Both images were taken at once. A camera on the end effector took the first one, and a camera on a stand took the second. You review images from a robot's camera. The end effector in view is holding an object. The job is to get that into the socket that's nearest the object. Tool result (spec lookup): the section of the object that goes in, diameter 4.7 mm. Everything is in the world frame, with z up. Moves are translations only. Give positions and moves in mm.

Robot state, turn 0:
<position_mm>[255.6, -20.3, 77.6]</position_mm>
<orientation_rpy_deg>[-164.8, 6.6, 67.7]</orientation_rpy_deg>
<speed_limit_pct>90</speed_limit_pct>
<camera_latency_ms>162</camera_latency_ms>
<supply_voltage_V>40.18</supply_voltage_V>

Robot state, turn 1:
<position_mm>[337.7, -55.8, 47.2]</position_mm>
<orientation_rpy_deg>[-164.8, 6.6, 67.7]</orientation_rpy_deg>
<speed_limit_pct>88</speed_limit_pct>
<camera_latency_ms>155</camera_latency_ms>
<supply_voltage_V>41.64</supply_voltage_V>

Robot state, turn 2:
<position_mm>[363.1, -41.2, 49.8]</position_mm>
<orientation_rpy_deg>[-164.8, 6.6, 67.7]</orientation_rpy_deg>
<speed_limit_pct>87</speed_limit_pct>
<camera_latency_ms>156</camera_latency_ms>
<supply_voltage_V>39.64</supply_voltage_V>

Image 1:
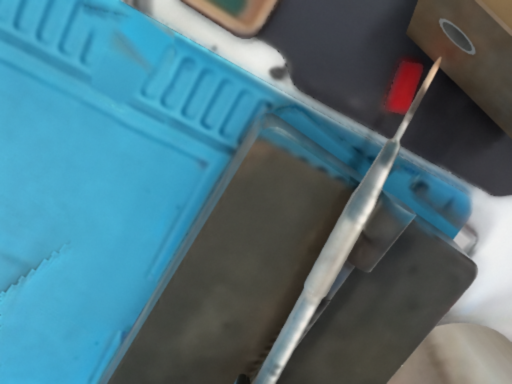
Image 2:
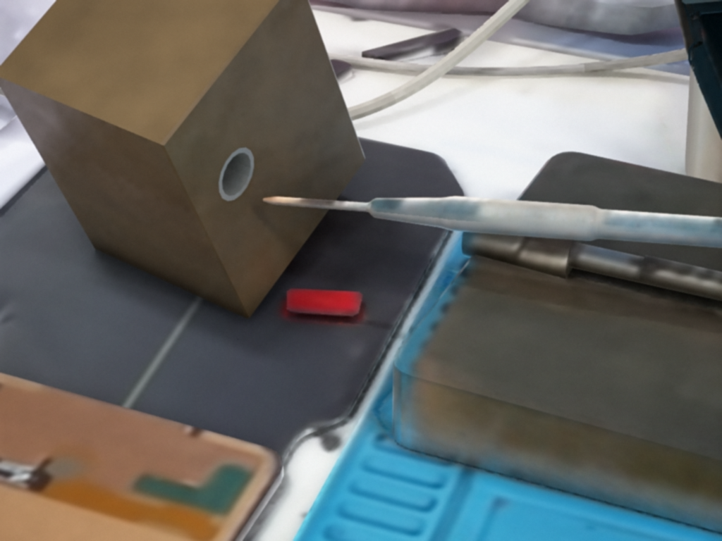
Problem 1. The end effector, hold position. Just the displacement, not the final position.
[0.0, 0.0, 0.0]
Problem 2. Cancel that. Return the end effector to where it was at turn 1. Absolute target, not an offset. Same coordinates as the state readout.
[337.7, -55.8, 47.2]
